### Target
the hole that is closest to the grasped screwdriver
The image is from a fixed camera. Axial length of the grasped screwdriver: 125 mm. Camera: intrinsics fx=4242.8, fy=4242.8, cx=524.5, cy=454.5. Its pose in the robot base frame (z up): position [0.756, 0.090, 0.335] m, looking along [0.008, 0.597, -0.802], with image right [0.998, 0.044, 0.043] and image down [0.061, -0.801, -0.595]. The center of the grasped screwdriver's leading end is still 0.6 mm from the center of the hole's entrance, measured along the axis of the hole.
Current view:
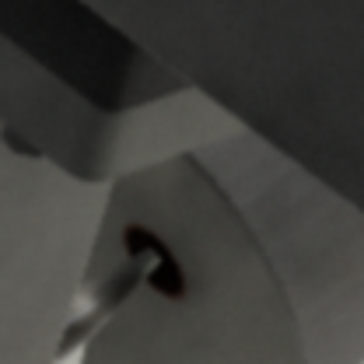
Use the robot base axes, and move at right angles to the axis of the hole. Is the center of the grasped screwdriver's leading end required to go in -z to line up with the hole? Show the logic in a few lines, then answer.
Move down in the image ≈ 0.5 mm, along [0.65, -0.56, -0.52]
Move away from the camera ≈ 1.7 mm, along [-0.39, 0.34, -0.85]
z: 0.5 × -0.52 + 1.7 × -0.85 = -1.7 mm
Answer: Yes
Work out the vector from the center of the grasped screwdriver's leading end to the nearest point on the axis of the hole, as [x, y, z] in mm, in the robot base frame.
[-0.4, 0.3, -1.7]
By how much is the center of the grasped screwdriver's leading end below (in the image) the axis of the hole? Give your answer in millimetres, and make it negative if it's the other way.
-0.5
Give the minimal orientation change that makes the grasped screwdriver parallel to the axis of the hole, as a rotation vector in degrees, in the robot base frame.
[-1, 1, -1]
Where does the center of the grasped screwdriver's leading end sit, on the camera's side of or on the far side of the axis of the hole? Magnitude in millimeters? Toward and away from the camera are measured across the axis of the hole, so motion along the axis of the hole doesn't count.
Camera's side, 1.7 mm
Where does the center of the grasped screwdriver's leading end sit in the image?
(153, 255)
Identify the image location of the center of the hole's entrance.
(154, 261)
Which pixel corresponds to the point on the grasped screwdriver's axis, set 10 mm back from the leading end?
(73, 319)
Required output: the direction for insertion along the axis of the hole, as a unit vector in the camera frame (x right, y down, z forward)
[0.69, -0.57, 0.46]
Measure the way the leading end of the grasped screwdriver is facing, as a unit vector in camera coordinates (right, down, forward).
[0.67, -0.59, 0.45]
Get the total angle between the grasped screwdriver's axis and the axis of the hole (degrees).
2°
